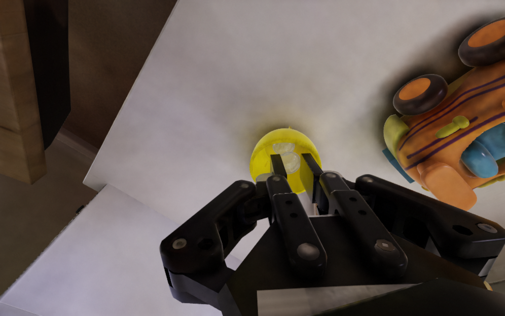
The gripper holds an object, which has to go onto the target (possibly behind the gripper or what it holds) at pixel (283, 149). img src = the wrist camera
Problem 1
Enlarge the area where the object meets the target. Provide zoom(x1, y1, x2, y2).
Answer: zoom(230, 110, 330, 210)
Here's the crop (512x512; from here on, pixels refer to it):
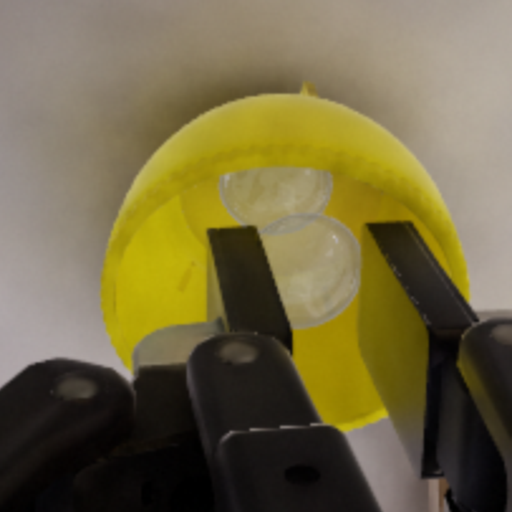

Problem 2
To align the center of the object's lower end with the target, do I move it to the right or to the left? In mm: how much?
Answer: 3.6 mm left

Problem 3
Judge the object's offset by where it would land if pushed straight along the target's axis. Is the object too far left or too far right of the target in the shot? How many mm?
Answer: Right, 3.6 mm

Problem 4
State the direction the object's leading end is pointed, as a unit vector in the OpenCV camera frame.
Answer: [-0.04, -0.56, 0.83]

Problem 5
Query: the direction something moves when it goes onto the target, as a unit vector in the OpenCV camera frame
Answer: [0.11, -0.59, 0.80]

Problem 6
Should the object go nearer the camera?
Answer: No

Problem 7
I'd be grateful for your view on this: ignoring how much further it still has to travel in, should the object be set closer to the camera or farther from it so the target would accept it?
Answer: farther

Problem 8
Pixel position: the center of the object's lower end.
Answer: (298, 262)

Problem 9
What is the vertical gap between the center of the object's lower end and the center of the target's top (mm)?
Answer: 23.7

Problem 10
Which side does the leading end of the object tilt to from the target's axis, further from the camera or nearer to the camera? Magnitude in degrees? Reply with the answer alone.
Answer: 1.2° further

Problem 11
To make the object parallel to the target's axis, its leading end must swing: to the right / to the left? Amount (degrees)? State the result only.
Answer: 8.9° right

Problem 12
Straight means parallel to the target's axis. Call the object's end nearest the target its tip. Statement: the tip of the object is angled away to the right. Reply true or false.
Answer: false

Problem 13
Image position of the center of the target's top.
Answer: (275, 201)

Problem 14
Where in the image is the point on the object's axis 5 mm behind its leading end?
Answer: (304, 281)
